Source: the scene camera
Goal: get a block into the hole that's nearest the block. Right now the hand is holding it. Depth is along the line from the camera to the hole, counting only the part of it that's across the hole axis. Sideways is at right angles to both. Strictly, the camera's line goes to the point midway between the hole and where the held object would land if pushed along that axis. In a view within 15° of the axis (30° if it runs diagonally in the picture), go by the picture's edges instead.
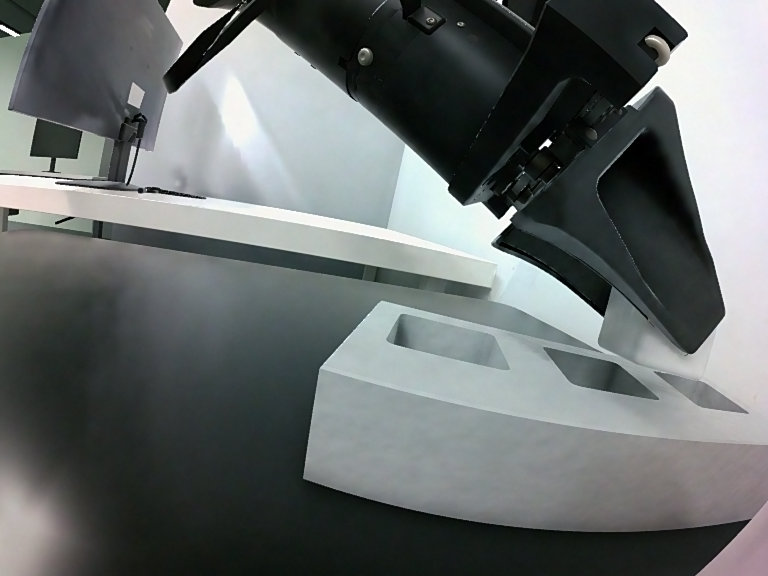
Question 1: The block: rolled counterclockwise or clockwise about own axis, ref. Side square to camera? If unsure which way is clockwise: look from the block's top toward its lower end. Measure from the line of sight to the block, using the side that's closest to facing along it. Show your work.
Across its lower end, its midline runs from x=612, y=354 to x=676, y=372
Square to the camera, that would run from x=607, y=351 to x=685, y=377
So it's rolled about 35° counterclockwise
Final answer: Counterclockwise
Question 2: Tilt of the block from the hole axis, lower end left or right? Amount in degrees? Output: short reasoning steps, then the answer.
Lower end at x=646, y=364
10 mm back along its center line: x=654, y=337
If it were straight, that would be at x=655, y=337
The difference has a component of 0.9 px left
At about 2.59 px/mm, that's 0.9 / 2.59 = 0.3 mm
Its top leans asin(0.3 / 10) = 2° that way, so its lower end points right
Final answer: 2° right
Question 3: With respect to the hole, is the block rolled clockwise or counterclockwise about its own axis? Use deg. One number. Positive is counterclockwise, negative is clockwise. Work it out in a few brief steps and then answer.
Across its lower end, its midline runs from x=612, y=354 to x=676, y=372
Matched to the hole, that would run from x=612, y=355 to x=675, y=372
So it's rolled about 2° clockwise
Final answer: -2
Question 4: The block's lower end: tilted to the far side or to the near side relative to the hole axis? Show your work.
If it were straight, the block would be seen about 80° from end-on
It's seen about 86° from end-on
Its top leans 86 - 80 = 6° to the far side, so its lower end points to the near side
Final answer: Near side
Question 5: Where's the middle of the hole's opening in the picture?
x=598, y=372
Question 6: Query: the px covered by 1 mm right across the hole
2.6
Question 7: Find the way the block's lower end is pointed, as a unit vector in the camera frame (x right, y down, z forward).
[-0.25, 0.96, 0.08]
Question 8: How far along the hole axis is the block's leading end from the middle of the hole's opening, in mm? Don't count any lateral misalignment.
7.5 mm
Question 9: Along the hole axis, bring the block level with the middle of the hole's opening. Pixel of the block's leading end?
x=639, y=383
